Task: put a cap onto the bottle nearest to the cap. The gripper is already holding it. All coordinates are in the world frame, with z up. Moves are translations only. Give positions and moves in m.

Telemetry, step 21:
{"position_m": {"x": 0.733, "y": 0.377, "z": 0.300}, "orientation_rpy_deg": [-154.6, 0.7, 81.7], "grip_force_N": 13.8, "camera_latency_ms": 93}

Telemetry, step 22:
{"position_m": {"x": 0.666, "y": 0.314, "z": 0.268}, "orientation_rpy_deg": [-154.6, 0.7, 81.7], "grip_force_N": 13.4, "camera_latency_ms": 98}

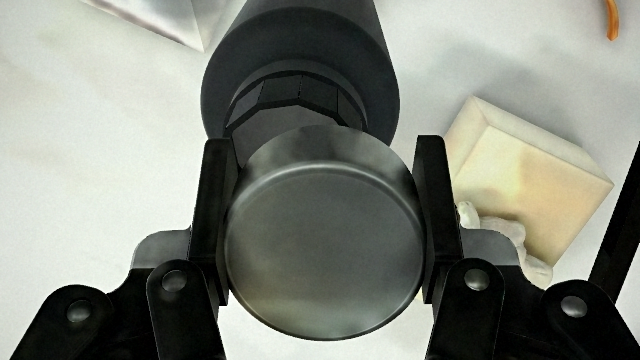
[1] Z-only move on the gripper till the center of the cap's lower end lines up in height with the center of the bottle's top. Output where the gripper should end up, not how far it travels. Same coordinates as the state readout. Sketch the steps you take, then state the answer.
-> Now at {"x": 0.666, "y": 0.314, "z": 0.268}
Move by {"x": 0.000, "y": 0.000, "z": -0.015}
x: 0.666 + 0.000 = 0.666
y: 0.314 + 0.000 = 0.314
z: 0.268 - 0.015 = 0.253
So: {"x": 0.666, "y": 0.314, "z": 0.253}
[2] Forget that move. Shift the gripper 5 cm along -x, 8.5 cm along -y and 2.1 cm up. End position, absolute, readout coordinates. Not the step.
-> {"x": 0.616, "y": 0.229, "z": 0.289}
